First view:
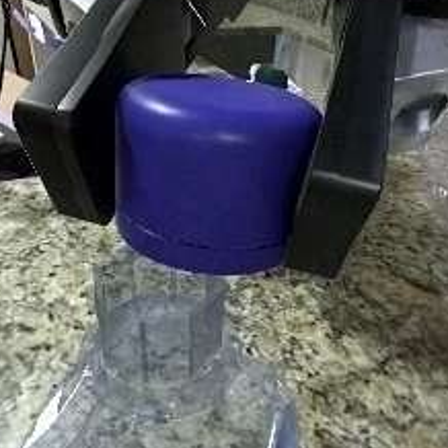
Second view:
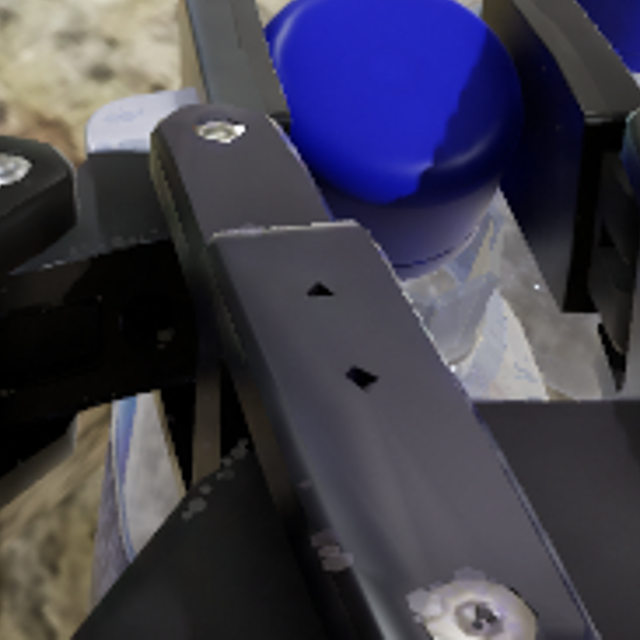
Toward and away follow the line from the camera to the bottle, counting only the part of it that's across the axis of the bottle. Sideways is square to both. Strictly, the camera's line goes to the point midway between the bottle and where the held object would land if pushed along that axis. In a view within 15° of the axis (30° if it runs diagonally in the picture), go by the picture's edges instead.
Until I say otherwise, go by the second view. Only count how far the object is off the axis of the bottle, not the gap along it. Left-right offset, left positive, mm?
8 mm
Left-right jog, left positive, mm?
-8 mm
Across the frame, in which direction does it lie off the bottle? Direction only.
left
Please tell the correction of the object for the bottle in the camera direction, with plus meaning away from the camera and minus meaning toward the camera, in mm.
+4 mm
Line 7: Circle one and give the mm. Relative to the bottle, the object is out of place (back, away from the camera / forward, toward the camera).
Forward, toward the camera, 4 mm
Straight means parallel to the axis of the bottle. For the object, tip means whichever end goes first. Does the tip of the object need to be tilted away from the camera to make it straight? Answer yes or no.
no
